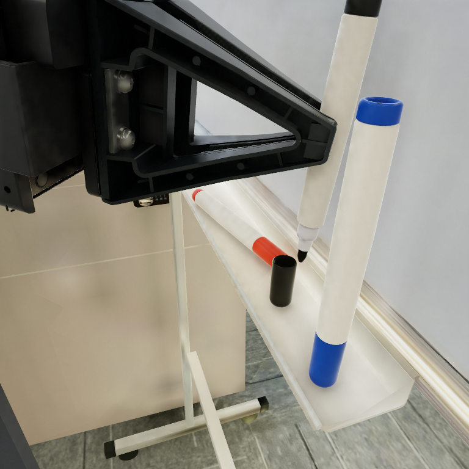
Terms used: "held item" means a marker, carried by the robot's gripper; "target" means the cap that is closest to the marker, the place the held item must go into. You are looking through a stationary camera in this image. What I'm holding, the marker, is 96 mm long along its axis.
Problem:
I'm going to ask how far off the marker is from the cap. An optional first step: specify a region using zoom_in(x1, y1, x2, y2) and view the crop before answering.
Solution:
zoom_in(260, 180, 360, 280)
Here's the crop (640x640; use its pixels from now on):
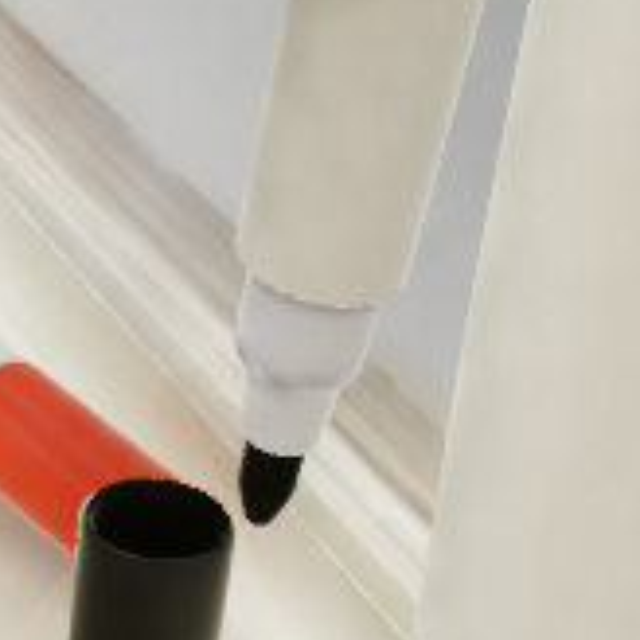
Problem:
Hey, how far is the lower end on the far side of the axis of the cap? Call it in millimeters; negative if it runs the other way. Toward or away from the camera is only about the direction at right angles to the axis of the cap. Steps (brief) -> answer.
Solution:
Lower end at [256, 522], cap at [157, 519]
Gap along the axis ≈ 2.6 mm
Pushed straight in, it lands at [253, 554]
Its miss has a component of 24.3 px towards the camera
Scale that way ≈ 8.42 px/mm
Offset = 24.3 / 8.42 = 2.9 mm
Answer: -2.9
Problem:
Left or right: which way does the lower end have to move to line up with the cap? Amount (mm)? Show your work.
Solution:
Lower end at [256, 522], cap at [157, 519]
Gap along the axis ≈ 2.6 mm
Pushed straight in, it lands at [253, 554]
Its miss has a component of 98.6 px right
Scale that way ≈ 14.96 px/mm
Offset = 98.6 / 14.96 = 6.6 mm
Answer: left, 6.6 mm
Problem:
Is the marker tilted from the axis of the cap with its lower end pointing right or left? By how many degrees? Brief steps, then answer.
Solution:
Lower end at [256, 522]
30 mm back along its center line: [354, 121]
If it were straight, that would be at [303, 111]
The difference has a component of 51.6 px right
At about 16.99 px/mm, that's 51.6 / 16.99 = 3.0 mm
Its top leans asin(3.0 / 30) = 6° that way, so its lower end points left
Answer: left, 6°
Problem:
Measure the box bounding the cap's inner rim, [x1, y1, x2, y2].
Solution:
[92, 482, 224, 557]
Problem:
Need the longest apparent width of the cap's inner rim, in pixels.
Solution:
132 px
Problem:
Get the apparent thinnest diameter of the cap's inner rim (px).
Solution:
74 px
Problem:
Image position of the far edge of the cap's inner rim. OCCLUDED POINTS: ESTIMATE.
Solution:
[162, 482]
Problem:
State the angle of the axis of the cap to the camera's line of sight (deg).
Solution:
56°
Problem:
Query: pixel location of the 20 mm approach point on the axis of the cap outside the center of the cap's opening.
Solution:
[180, 262]
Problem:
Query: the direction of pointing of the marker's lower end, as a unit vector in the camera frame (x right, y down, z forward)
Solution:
[-0.10, 0.84, 0.54]
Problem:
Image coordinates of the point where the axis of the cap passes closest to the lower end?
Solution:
[160, 487]
